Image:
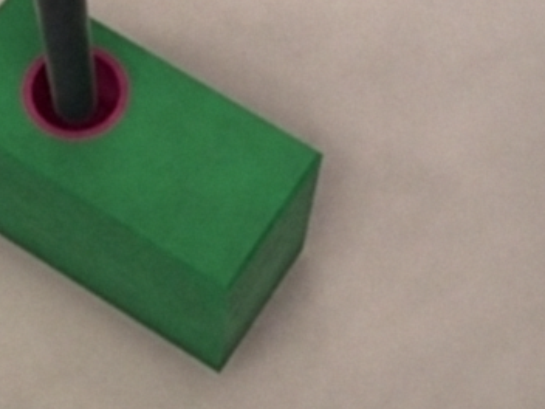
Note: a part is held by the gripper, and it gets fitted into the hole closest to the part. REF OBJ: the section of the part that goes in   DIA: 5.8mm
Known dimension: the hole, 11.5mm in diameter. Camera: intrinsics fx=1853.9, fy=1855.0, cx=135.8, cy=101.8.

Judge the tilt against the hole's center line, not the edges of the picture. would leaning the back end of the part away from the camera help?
no

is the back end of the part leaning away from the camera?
yes

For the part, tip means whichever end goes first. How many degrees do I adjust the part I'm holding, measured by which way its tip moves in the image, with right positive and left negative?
-2°

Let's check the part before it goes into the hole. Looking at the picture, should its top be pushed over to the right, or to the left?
Right

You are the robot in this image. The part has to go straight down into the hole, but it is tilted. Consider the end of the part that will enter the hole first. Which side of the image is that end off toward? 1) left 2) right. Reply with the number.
2

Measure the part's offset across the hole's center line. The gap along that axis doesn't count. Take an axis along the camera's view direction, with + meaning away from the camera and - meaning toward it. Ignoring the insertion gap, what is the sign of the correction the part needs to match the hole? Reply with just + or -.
+

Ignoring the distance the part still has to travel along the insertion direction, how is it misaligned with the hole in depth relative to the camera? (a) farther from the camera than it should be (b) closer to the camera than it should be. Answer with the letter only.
b

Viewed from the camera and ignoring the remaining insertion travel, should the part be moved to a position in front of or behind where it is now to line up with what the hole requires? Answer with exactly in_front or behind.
behind
